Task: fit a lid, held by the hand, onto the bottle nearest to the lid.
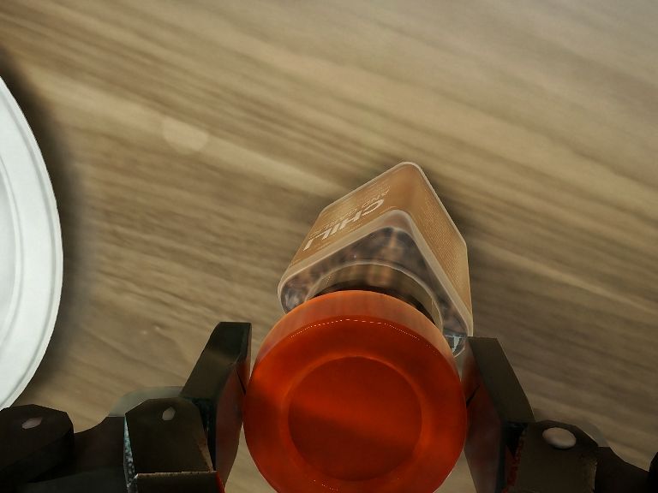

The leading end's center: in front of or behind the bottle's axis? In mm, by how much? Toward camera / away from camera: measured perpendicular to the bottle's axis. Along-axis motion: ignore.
in front, 1.8 mm
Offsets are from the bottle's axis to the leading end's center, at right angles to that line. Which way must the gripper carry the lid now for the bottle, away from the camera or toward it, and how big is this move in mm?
Away from the camera, 1.8 mm.
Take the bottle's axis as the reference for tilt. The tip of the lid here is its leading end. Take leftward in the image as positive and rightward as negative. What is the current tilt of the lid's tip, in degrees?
5°
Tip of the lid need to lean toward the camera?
Yes
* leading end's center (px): [354, 389]
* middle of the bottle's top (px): [365, 350]
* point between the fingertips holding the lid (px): [355, 364]
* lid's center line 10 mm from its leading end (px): [354, 409]
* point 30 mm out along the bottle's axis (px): [350, 414]
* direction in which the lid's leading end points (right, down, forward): [0.04, -0.22, 0.97]
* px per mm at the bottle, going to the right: 4.1
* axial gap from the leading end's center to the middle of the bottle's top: 22.8 mm
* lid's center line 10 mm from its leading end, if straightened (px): [349, 413]
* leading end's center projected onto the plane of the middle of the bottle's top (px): [365, 344]
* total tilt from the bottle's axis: 8°
